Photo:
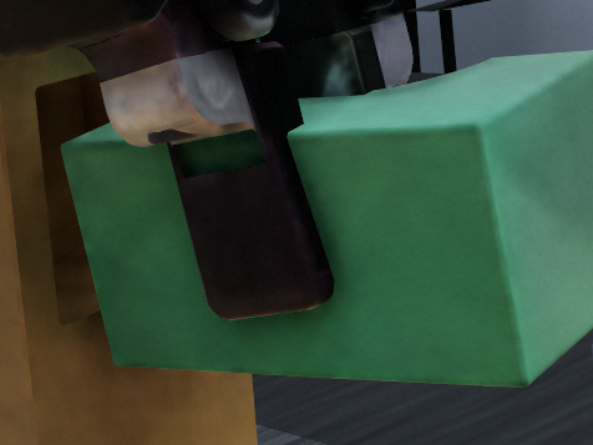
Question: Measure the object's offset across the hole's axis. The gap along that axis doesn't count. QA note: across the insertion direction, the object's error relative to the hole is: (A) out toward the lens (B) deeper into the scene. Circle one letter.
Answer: B
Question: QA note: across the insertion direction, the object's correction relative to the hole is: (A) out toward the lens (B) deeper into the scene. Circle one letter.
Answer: A
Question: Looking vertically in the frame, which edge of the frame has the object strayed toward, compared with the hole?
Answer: The bottom edge
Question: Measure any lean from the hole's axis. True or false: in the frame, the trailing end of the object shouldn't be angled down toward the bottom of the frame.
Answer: False
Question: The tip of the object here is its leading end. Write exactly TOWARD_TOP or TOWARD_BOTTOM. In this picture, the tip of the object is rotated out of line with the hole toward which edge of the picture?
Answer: TOWARD_BOTTOM
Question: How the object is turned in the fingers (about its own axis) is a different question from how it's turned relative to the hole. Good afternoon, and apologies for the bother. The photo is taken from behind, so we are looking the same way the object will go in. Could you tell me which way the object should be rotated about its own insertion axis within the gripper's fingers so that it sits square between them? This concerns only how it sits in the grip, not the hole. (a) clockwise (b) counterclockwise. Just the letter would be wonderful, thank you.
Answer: a
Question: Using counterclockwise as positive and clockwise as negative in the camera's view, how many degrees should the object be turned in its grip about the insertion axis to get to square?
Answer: -7°
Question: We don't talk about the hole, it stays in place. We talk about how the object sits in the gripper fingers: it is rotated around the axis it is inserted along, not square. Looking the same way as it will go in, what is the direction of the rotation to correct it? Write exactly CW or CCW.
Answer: CW
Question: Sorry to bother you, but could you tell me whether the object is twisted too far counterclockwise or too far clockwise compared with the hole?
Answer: Counterclockwise
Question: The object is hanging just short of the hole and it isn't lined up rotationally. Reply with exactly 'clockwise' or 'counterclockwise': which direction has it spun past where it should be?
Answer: counterclockwise
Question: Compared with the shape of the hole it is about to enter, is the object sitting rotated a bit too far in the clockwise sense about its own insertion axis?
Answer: No
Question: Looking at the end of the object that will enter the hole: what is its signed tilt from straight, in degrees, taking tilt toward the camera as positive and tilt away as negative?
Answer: -3°
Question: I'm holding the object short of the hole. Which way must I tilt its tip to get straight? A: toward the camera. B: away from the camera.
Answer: A
